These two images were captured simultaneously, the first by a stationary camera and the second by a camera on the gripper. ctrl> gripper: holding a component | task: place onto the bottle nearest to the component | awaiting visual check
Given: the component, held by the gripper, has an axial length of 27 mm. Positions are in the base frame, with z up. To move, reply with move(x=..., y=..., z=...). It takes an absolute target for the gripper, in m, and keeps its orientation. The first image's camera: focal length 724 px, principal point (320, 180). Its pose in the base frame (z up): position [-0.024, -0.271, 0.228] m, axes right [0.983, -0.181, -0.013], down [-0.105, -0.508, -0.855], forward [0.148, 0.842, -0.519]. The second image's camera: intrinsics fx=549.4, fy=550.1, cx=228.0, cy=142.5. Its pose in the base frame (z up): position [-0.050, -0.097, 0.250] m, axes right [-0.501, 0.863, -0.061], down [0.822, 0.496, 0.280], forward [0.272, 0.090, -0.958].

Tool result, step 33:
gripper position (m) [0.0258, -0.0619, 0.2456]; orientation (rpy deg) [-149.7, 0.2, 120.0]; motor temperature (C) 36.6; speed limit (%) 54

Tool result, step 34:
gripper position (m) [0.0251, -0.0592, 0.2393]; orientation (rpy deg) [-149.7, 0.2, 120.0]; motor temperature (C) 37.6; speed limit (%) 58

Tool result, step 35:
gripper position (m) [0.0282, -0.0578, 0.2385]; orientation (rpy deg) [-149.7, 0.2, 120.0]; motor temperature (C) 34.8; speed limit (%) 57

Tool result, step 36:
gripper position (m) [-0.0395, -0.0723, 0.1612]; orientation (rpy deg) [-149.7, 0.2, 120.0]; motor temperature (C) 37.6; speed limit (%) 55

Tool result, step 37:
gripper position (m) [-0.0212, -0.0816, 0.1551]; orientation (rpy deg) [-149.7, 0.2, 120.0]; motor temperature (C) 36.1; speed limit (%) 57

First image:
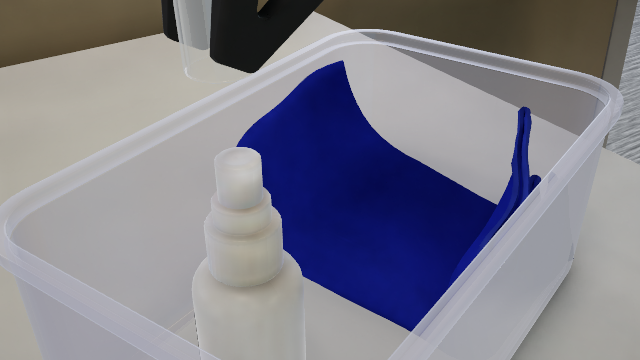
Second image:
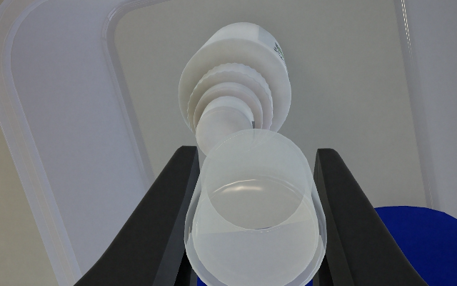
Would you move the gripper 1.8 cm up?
move(x=-0.0212, y=-0.0816, z=0.1731)
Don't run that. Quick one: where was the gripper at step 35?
[0.0282, -0.0578, 0.2385]
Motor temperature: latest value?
36.1 C
